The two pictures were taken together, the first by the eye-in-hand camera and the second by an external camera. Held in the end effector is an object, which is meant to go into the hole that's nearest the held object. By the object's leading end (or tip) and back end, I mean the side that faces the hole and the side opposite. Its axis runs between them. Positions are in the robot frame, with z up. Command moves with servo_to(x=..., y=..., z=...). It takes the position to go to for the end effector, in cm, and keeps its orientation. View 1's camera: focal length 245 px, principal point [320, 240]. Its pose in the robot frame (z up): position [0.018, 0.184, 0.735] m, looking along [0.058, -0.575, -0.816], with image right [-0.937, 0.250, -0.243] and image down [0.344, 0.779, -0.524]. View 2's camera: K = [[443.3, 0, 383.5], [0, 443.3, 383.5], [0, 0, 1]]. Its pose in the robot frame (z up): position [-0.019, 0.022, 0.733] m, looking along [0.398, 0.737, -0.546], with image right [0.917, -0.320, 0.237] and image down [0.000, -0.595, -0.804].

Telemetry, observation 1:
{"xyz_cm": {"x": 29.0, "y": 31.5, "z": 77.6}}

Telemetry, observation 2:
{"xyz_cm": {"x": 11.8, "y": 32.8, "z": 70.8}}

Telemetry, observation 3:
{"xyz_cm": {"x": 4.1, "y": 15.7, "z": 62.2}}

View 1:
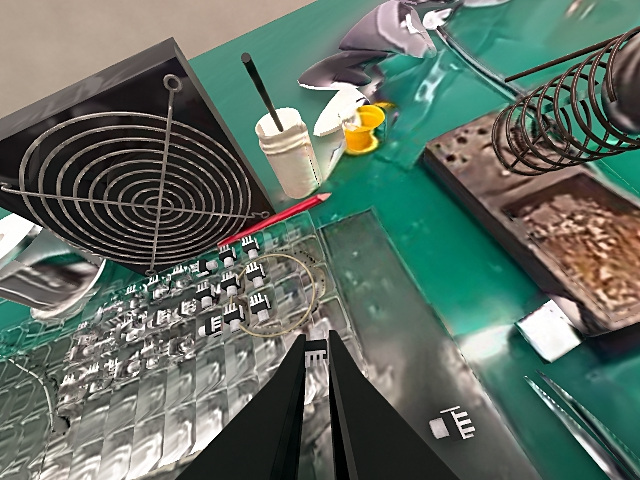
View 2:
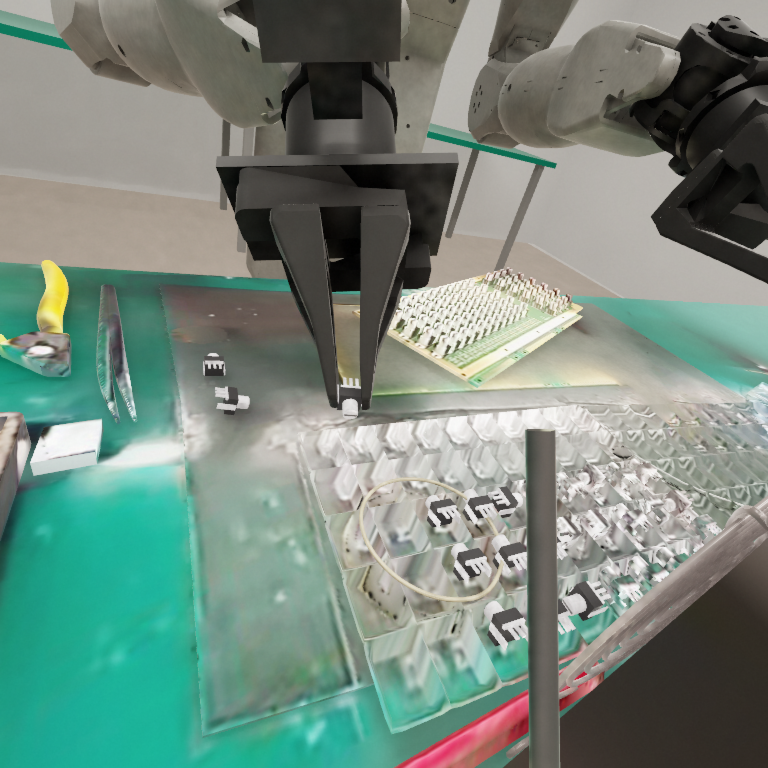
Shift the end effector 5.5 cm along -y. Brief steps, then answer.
Now at {"x": 4.1, "y": 15.7, "z": 62.2}
Move by {"x": 0.0, "y": -5.5, "z": 0.0}
x: 4.1 + 0.0 = 4.1
y: 15.7 - 5.5 = 10.2
z: 62.2 + 0.0 = 62.2
Final answer: servo_to(x=4.1, y=10.2, z=62.2)

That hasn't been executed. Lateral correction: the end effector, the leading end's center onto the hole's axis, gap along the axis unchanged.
servo_to(x=3.5, y=15.8, z=62.2)
